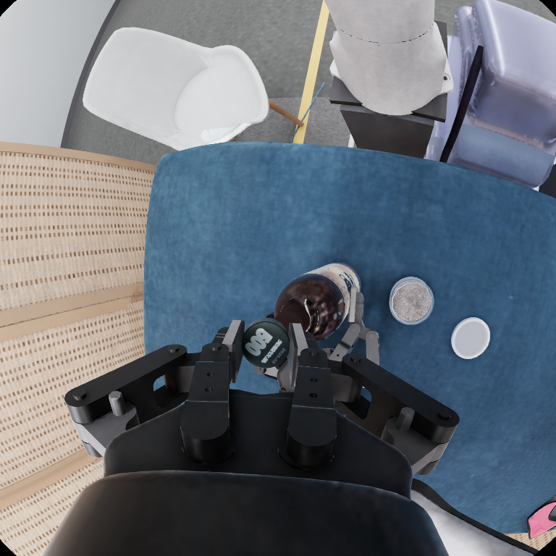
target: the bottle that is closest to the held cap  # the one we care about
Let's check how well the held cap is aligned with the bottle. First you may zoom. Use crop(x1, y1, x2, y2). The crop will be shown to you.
crop(230, 290, 330, 390)
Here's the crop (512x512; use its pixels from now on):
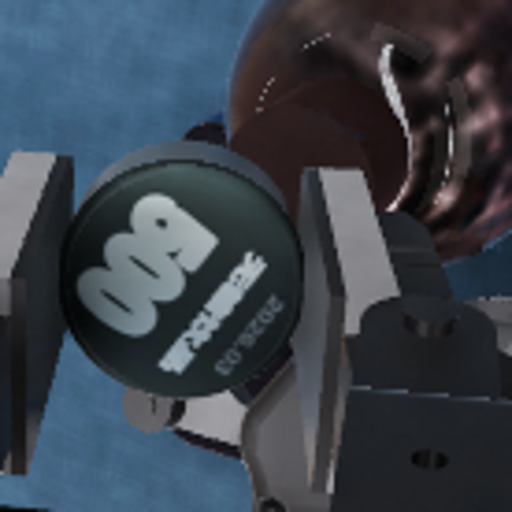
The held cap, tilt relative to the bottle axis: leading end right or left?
Left
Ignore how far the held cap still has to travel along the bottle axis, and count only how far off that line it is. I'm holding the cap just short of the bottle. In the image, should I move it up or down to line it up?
down
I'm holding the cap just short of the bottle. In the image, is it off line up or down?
up
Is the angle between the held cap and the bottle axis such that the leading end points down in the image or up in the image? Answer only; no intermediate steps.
Down
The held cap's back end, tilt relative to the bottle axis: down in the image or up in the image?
Up
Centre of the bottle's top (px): [297, 183]
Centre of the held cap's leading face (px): [184, 252]
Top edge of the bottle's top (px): [297, 104]
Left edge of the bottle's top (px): [222, 172]
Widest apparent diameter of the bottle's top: 163 px
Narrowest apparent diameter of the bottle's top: 142 px
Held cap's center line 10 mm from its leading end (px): [182, 272]
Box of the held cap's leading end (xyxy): [70, 140, 298, 360]
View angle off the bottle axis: 29 degrees
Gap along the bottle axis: 37.4 mm
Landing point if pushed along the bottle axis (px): [300, 166]
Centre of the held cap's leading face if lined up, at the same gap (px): [180, 272]
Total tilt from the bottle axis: 27 degrees
